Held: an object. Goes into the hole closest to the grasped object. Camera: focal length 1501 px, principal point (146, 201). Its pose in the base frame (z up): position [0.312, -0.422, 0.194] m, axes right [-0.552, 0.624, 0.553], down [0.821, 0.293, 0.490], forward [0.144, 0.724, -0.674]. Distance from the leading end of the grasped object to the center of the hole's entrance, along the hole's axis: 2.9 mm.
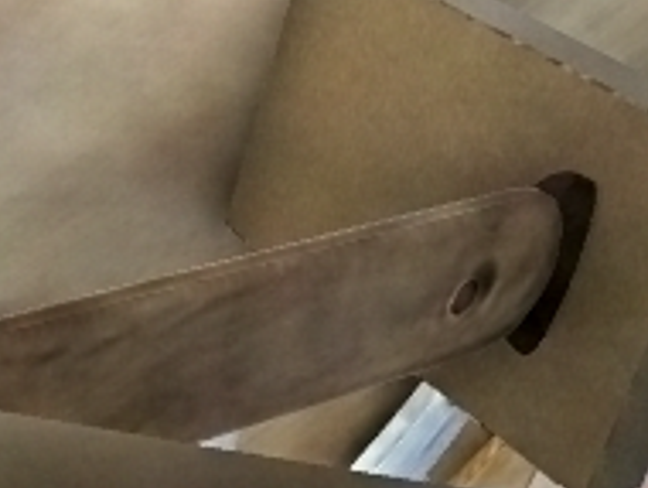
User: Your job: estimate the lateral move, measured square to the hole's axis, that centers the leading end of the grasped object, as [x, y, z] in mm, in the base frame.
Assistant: [0.6, 0.3, 0.0]

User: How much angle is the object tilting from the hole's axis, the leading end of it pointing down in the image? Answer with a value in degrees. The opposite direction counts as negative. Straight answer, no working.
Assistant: -4

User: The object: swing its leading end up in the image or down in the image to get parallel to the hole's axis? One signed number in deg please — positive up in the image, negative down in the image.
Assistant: -4

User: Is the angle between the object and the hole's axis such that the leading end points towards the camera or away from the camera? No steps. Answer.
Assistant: away

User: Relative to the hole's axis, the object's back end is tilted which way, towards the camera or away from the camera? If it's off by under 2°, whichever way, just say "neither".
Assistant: towards

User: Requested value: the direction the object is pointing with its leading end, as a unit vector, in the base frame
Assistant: [-0.41, 0.91, -0.12]

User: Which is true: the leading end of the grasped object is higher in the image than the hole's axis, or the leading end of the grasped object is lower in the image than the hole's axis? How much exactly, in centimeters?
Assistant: higher, 0.1 cm
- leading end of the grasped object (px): (527, 255)
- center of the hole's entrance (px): (537, 257)
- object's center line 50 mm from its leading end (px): (325, 311)
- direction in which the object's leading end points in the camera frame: [0.72, -0.13, 0.68]
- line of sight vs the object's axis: 34°
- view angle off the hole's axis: 38°
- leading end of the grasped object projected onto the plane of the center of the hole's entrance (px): (539, 254)
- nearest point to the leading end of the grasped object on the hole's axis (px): (526, 259)
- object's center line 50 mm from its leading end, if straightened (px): (296, 285)
